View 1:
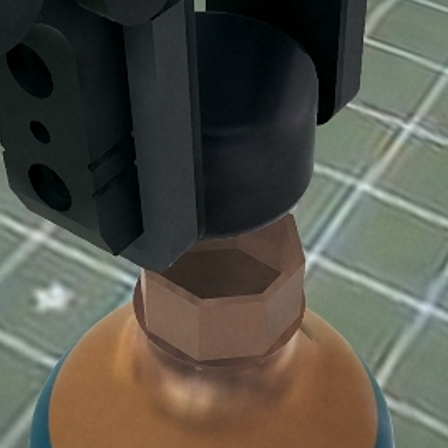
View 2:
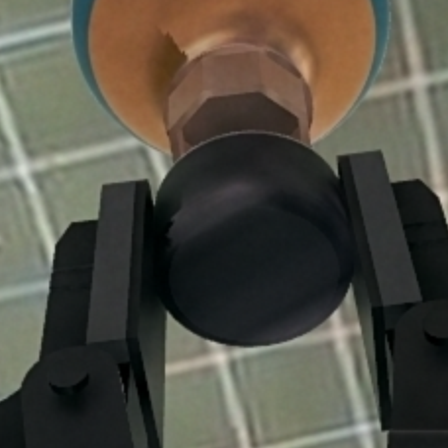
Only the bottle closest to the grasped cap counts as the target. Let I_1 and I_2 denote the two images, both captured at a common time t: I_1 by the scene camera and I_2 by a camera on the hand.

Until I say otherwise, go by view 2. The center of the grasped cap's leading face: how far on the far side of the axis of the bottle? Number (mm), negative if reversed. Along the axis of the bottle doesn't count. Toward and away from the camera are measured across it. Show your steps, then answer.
View 2: leading end at (249, 204), bottle at (241, 147)
View 1: leading end at (204, 173), bottle at (221, 244)
Let g be the gap along the axis, d the offset away from view 2's camera, and s the offset to the right in view 2
s ≈ 0.5 mm
In view 2 it looks 8.9 mm out along the axis: 0.51 g + 0.86 d = 8.9
In view 1 it looks -2.7 mm across the axis (right is positive): -0.79 d - 0.61 s = -2.7
Solving: g = 12.3 mm, d = 3.0 mm
Final answer: +3.0
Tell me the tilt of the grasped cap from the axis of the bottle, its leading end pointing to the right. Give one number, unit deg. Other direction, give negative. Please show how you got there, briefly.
Leading end at (249, 204)
10 mm back along its center line: (252, 244)
If it were straight, that would be at (252, 240)
The difference has a component of 0.5 px to the left
At about 6.64 px/mm, that's 0.5 / 6.64 = 0.1 mm
Its tail end leans asin(0.1 / 10) = 1° that way, so its leading end points to the right
Final answer: +1
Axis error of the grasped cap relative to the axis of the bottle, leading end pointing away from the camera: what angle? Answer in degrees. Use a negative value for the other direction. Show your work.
If it were straight, the grasped cap would be seen about 33° from end-on
It's seen about 37° from end-on
Its tail end leans 37 - 33 = 4° further from the camera, so its leading end points nearer to the camera
Final answer: -4
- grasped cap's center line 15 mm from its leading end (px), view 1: (201, 83)
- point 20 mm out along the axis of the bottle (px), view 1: (225, 139)
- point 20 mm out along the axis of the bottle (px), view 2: (247, 214)
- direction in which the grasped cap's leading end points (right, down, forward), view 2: [-0.07, -0.49, 0.87]
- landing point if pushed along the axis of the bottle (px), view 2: (246, 163)
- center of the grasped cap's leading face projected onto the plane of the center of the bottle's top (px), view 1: (203, 236)
